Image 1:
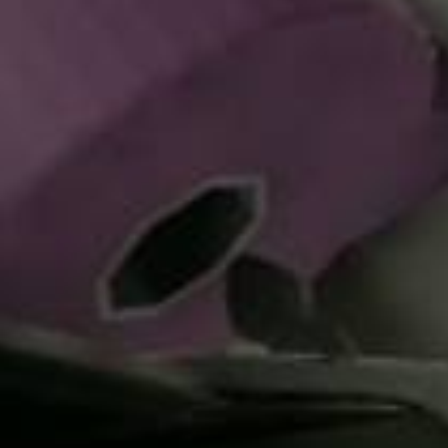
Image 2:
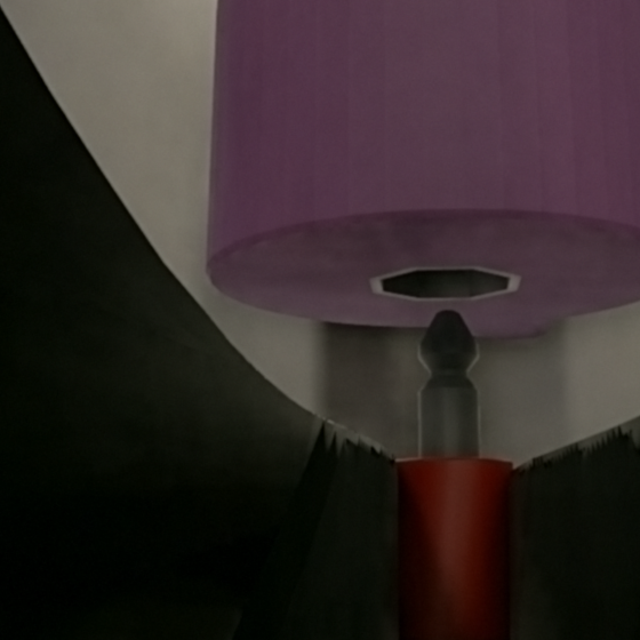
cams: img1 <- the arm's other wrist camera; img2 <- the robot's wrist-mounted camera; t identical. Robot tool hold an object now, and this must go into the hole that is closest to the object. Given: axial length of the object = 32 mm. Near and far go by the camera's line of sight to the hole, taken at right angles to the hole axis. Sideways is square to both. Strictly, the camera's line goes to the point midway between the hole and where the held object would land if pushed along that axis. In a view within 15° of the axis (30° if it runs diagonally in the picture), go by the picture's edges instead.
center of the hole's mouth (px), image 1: (183, 248)
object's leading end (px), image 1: (235, 261)
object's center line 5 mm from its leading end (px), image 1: (276, 316)
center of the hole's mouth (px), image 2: (444, 284)
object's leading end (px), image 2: (447, 311)
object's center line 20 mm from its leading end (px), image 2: (450, 513)
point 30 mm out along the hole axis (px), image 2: (450, 606)
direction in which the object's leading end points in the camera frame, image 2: [0.00, -0.96, 0.27]
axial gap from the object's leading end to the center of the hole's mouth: 2 mm
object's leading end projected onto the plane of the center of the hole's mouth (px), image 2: (447, 294)
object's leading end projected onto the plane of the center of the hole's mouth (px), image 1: (221, 242)
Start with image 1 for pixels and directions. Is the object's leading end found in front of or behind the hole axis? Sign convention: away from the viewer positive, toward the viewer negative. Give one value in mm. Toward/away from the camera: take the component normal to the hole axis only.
4
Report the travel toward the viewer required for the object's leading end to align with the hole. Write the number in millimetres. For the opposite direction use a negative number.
4
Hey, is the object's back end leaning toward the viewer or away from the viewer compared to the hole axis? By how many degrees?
toward, 1 degree
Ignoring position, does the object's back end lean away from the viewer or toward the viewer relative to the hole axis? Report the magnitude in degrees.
toward, 1 degree
